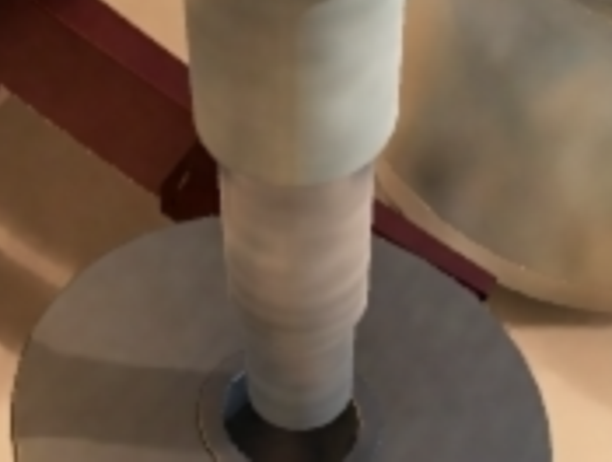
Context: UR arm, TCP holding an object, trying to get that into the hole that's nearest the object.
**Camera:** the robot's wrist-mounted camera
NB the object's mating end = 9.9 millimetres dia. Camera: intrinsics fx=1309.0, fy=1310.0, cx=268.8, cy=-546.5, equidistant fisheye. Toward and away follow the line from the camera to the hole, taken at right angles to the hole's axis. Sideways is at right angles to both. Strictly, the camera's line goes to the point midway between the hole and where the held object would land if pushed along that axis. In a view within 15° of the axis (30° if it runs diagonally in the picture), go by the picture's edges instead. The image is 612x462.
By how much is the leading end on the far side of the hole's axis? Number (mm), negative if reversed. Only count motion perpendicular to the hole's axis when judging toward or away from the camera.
-0.1
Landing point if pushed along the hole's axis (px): (288, 416)
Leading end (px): (299, 391)
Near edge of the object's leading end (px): (281, 431)
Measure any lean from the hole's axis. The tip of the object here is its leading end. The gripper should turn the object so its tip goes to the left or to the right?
So the tip goes to the left.
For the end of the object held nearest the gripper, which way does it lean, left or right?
left
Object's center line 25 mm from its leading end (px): (297, 256)
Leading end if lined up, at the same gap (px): (302, 391)
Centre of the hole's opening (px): (291, 416)
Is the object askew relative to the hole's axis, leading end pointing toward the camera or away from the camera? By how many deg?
5° away
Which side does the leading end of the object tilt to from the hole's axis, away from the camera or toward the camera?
Away
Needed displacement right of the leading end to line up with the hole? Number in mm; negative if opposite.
0.3
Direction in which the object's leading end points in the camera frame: [0.02, 0.94, 0.35]
